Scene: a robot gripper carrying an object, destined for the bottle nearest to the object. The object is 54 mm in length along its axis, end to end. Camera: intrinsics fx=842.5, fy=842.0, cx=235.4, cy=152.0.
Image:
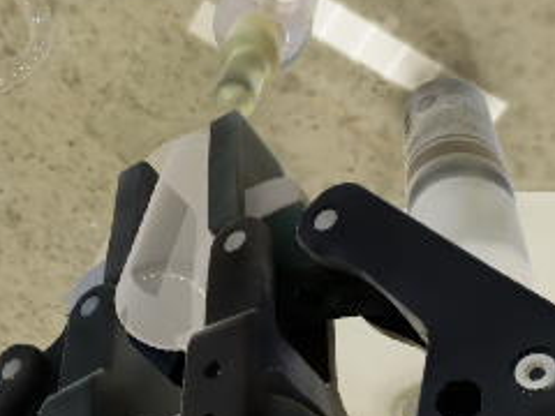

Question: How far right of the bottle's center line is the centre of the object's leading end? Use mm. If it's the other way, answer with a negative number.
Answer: -0.1
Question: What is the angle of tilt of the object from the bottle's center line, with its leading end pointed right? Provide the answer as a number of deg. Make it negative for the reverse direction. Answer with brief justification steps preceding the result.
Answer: Leading end at (209, 168)
50 mm back along its center line: (174, 299)
If it were straight, that would be at (163, 300)
The difference has a component of 9.5 px right
At about 5.42 px/mm, that's 9.5 / 5.42 = 1.8 mm
Its rear end leans asin(1.8 / 50) = 2° that way, so its leading end points left
Answer: -2
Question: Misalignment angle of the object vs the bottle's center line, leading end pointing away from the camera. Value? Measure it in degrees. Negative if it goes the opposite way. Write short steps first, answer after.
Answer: If it were straight, the object would be seen about 31° from end-on
It's seen about 30° from end-on
Its rear end leans 31 - 30 = 1° towards the camera, so its leading end points away from the camera
Answer: +1
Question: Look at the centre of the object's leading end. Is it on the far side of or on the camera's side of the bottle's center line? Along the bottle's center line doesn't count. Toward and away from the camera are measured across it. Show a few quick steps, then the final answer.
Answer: Leading end at (209, 168), bottle at (233, 100)
Gap along the axis ≈ 31.7 mm
Pushed straight on, it lands at (229, 111)
Its miss has a component of 11.5 px away from the camera
Scale that way ≈ 3.34 px/mm
Offset = 11.5 / 3.34 = 3.4 mm
Answer: far side
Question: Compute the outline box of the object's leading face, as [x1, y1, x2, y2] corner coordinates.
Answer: [165, 128, 253, 206]
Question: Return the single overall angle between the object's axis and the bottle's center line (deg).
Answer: 2
